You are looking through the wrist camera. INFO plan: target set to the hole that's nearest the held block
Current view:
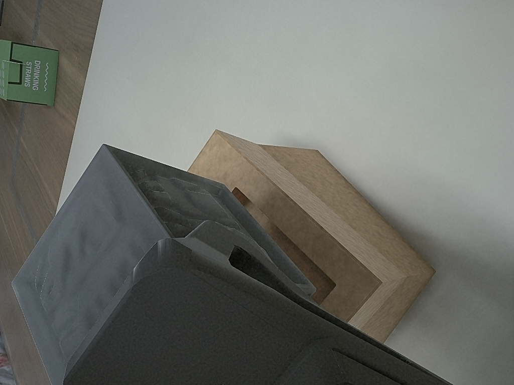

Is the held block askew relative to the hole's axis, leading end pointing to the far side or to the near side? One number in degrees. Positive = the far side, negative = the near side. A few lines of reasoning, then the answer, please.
If it were straight, the held block would be seen about 34° from end-on
It's seen about 39° from end-on
Its rear end leans 39 - 34 = 5° to the far side, so its leading end points to the near side
Answer: -5
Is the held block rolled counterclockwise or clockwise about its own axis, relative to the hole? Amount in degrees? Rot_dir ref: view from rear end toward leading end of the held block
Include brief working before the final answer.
Across its leading end, its midline runs from x=177, y=343 to x=266, y=231
Matched to the hole, that would run from x=177, y=344 to x=266, y=231
So it's rolled about 1° clockwise
Answer: Clockwise, 1°
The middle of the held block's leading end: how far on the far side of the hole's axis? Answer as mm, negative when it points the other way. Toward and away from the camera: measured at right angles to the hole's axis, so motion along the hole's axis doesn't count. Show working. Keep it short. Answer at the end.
Leading end at x=220, y=289, hole at x=240, y=286
Gap along the axis ≈ 26.6 mm
Pushed straight in, it lands at x=258, y=284
Its miss has a component of 18.2 px to the near side
Scale that way ≈ 2.17 px/mm
Offset = 18.2 / 2.17 = 8.4 mm
Answer: -8.4
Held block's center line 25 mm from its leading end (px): x=168, y=286
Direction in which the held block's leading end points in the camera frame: [0.57, 0.20, 0.80]
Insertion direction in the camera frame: [0.50, 0.09, 0.86]
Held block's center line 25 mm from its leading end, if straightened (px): x=173, y=296
